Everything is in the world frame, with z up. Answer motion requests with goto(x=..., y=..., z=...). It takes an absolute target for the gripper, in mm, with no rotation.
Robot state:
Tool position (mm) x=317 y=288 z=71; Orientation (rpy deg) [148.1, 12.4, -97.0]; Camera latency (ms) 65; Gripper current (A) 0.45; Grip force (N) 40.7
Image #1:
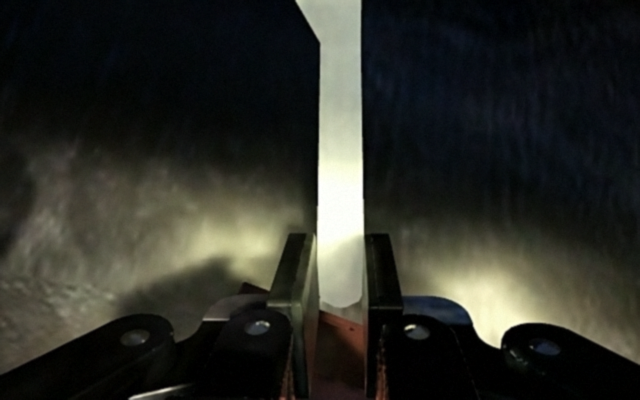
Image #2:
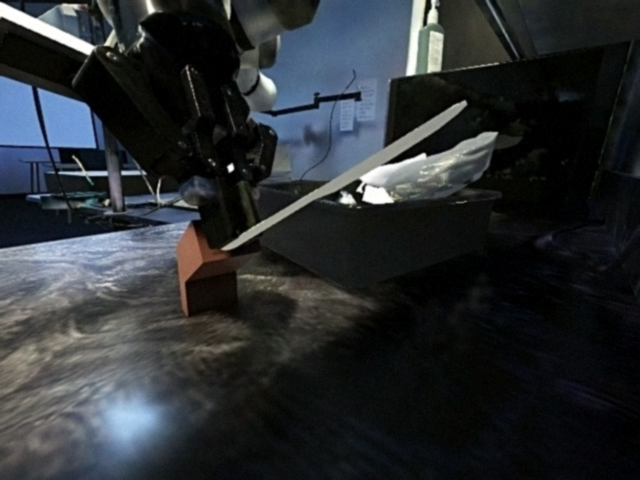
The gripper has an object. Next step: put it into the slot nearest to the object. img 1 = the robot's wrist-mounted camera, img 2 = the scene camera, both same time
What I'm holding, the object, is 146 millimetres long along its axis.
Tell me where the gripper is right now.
x=317 y=288 z=71
